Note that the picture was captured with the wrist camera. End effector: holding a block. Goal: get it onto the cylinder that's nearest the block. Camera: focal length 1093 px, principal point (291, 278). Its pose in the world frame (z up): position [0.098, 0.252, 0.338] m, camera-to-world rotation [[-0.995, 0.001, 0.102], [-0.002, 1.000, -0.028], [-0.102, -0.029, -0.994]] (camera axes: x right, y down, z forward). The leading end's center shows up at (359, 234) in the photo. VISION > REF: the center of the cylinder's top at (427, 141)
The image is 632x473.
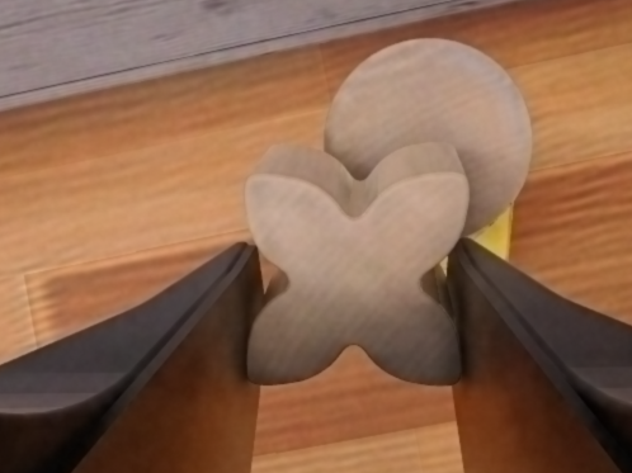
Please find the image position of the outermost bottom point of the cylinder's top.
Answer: (427, 246)
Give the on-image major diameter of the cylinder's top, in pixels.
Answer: 212 px
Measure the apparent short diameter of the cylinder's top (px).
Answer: 207 px
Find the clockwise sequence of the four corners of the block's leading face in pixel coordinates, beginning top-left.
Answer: (262, 143), (456, 140), (453, 323), (268, 323)
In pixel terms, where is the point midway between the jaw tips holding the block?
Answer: (345, 266)
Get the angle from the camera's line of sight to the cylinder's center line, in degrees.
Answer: 8.9°
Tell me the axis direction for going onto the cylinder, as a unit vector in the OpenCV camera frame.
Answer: [0.10, 0.03, 0.99]
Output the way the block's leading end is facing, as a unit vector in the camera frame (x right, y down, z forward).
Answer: [0.09, -0.25, 0.96]
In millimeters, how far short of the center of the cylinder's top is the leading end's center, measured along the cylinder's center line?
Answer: Unclear when looking along the axis: roughly 0 to 11 mm. A side view would settle it.
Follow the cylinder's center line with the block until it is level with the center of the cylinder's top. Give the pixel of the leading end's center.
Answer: (361, 237)
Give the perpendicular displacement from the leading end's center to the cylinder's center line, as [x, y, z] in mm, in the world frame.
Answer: [-8.9, -12.9, 0.0]
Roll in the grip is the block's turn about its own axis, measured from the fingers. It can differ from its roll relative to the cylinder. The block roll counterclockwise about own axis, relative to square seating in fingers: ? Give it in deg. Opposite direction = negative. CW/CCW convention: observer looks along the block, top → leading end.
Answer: -0.7
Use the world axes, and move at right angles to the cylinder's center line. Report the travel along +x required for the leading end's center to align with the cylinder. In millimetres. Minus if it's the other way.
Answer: -9
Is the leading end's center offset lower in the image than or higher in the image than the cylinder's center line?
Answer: lower
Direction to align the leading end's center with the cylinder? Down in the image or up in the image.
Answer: up
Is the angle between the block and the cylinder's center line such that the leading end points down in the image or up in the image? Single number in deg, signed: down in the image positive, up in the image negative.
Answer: -16.3
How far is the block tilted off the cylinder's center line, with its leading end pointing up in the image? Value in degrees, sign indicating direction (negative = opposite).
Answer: 16.3
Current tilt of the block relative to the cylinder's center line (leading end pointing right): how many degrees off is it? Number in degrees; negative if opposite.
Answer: -0.7
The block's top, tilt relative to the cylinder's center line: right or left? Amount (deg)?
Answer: right, 0.7°
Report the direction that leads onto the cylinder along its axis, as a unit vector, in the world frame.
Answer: [0.00, 0.00, -1.00]
